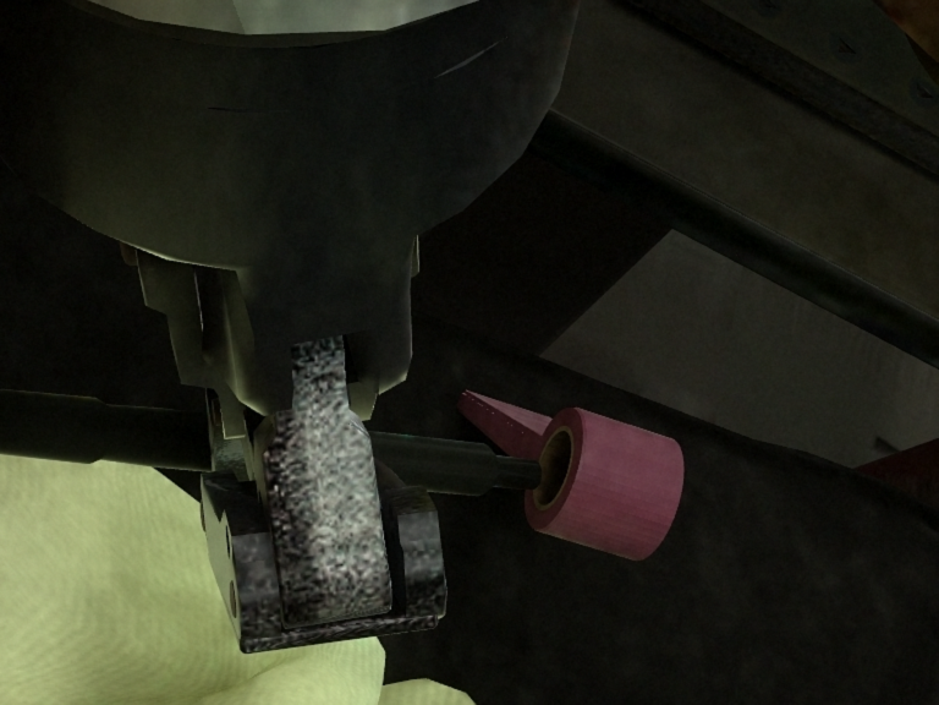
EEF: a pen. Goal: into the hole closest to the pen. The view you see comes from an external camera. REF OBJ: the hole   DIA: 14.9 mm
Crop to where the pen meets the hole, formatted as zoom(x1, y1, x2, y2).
zoom(380, 370, 630, 620)
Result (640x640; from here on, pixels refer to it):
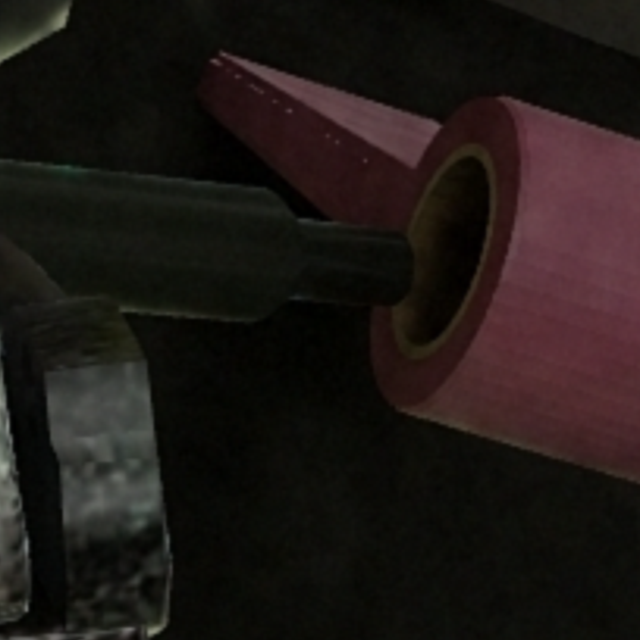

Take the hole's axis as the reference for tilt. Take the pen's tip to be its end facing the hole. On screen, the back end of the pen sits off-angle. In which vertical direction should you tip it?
Up

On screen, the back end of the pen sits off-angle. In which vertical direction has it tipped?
Down

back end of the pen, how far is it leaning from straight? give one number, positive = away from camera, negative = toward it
-19°

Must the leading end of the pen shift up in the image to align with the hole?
Yes

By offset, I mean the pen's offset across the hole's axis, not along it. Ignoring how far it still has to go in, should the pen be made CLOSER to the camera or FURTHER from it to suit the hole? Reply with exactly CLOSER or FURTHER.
CLOSER

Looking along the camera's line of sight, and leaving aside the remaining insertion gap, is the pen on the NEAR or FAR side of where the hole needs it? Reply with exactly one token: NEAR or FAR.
FAR
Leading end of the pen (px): [389, 268]
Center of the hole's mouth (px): [443, 251]
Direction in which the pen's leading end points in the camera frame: [0.78, 0.11, 0.61]
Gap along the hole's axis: 2.5 mm
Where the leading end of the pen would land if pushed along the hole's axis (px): [419, 277]
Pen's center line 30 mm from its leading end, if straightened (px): [24, 155]
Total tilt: 21 deg
